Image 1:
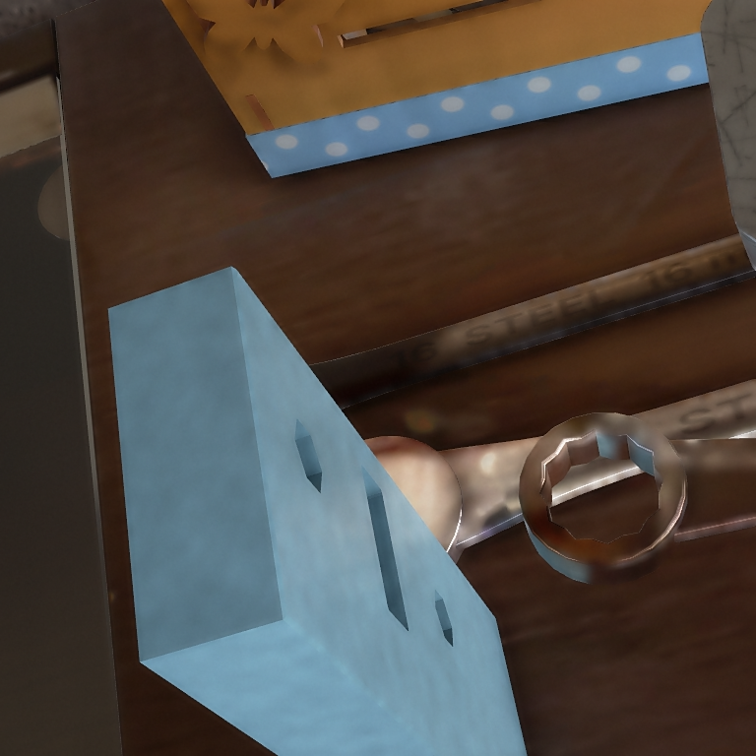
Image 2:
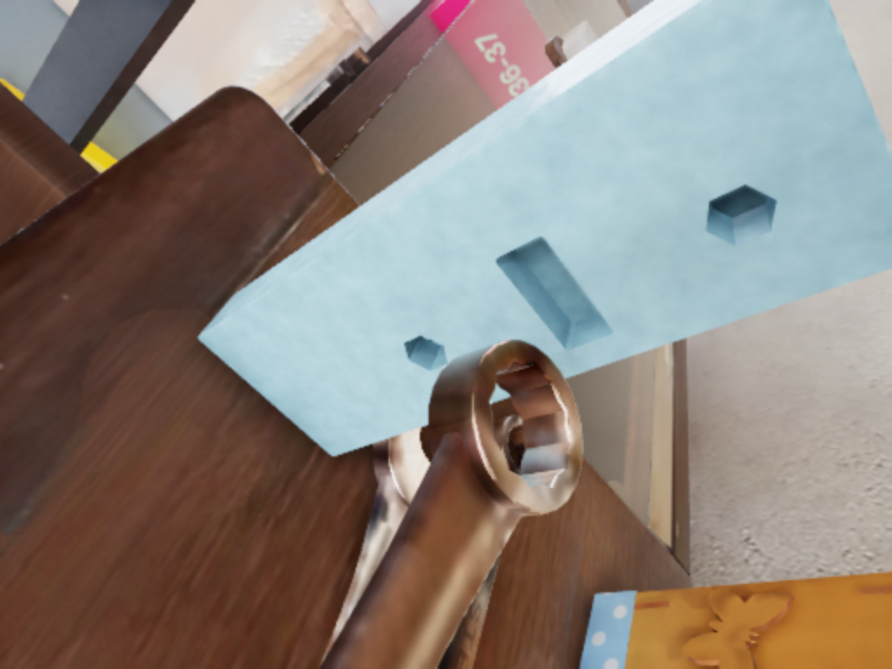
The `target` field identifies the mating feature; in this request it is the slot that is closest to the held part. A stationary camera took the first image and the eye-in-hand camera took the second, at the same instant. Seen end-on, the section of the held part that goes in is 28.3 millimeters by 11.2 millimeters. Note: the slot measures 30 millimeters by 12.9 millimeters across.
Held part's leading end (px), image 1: (521, 507)
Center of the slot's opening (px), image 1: (384, 547)
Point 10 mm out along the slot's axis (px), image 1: (435, 531)
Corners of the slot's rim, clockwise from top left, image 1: (360, 463), (381, 490), (409, 632), (388, 609)
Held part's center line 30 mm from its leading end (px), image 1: (688, 488)
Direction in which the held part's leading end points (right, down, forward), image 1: [-0.98, 0.13, 0.17]
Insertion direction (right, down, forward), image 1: [-0.94, 0.30, 0.18]
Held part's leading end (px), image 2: (537, 375)
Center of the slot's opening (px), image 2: (555, 297)
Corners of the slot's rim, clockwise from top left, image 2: (493, 260), (541, 235), (614, 333), (566, 350)
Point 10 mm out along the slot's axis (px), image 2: (548, 325)
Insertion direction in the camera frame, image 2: [0.28, -0.65, 0.71]
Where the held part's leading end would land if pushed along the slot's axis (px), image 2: (558, 292)
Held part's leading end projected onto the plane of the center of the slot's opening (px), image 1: (383, 548)
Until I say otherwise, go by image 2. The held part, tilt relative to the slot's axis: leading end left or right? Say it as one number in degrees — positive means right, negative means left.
10.1
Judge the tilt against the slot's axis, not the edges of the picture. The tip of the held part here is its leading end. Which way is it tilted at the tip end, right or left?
right
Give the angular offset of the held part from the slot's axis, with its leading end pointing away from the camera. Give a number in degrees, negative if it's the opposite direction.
2.4
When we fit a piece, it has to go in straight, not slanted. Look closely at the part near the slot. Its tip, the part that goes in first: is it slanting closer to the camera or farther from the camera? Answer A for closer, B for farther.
B
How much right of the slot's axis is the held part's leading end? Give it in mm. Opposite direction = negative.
0.4
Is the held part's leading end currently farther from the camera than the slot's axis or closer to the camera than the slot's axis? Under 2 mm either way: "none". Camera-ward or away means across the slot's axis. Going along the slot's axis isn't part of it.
none
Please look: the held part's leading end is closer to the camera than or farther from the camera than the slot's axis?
Closer
